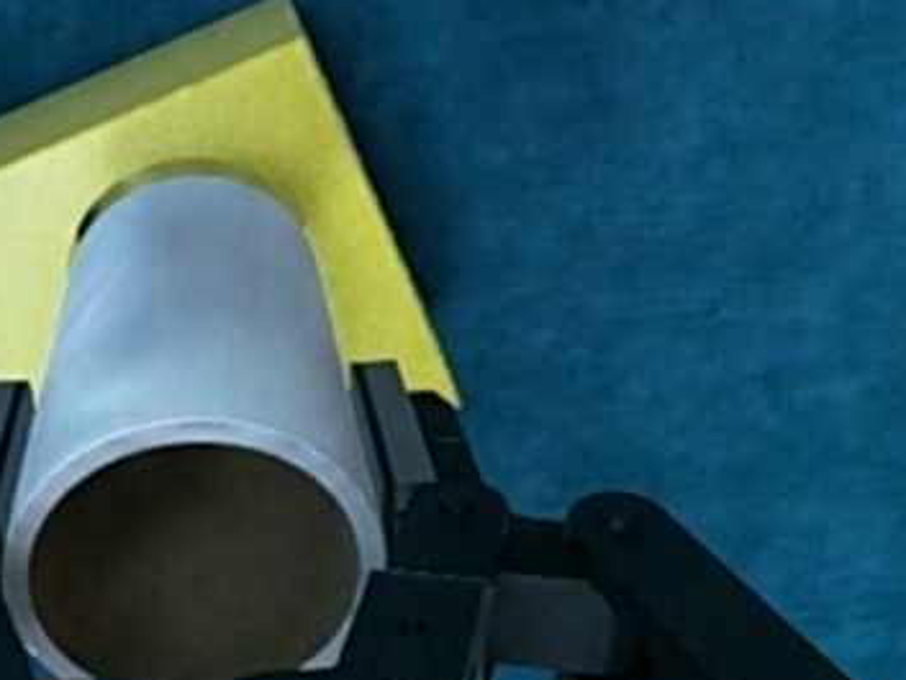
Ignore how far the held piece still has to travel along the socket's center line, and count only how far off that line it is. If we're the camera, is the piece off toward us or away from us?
toward us
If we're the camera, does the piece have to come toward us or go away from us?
away from us
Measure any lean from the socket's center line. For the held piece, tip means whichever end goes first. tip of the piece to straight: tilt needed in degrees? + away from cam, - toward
-2°
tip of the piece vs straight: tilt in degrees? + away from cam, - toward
+2°
